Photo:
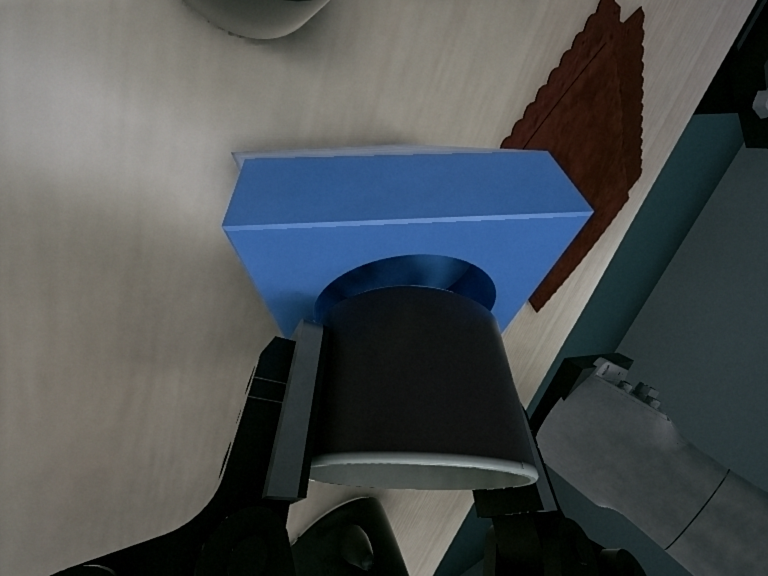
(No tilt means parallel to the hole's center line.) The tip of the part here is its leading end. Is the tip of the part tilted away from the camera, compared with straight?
Yes
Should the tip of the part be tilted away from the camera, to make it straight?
No
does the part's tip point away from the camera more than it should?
yes
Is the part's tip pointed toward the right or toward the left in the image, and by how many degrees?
Toward the right, 7°
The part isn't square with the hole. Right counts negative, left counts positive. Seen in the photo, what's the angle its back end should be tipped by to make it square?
-7°
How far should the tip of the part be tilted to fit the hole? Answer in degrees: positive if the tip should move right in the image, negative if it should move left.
-7°
